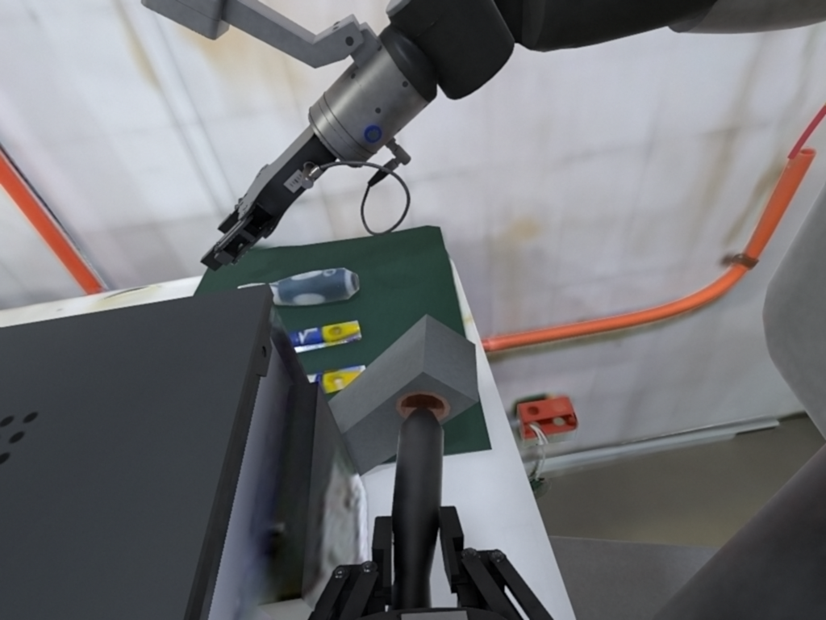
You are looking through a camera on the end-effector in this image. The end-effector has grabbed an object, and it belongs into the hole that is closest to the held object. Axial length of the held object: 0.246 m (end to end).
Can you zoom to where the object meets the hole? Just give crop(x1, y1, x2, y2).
crop(280, 370, 490, 580)
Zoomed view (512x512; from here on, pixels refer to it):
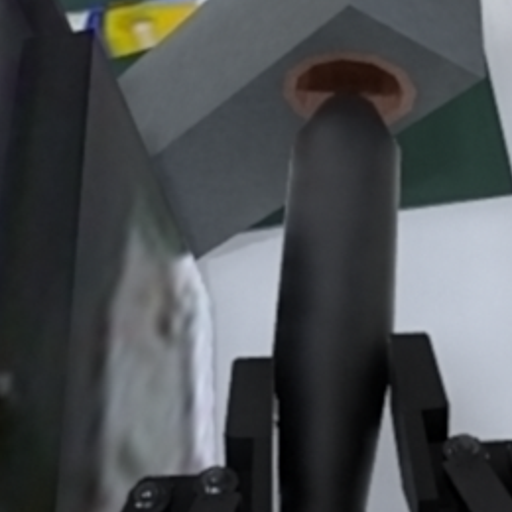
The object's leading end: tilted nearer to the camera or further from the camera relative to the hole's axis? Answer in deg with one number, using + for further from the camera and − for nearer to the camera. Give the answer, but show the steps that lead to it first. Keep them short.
If it were straight, the object would be seen about 56° from end-on
It's seen about 56° from end-on
Its rear end leans 56 - 56 = 0°
Answer: 0
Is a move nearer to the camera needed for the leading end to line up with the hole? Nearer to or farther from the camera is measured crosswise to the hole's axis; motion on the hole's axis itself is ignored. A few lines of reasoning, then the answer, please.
Leading end at [347, 111], hole at [349, 92]
Gap along the axis ≈ 1.3 mm
Pushed straight in, it lands at [348, 106]
Its miss has a component of 14.0 px further from the camera
Scale that way ≈ 2.59 px/mm
Offset = 14.0 / 2.59 = 5.4 mm
Answer: Yes
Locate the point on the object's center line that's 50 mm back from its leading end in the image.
[334, 337]
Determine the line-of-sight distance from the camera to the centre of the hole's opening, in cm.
23.3 cm
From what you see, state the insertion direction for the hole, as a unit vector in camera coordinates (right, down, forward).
[0.07, -0.67, 0.74]
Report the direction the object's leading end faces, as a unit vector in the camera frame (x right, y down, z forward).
[0.07, -0.66, 0.75]
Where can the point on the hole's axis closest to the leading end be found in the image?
[348, 97]
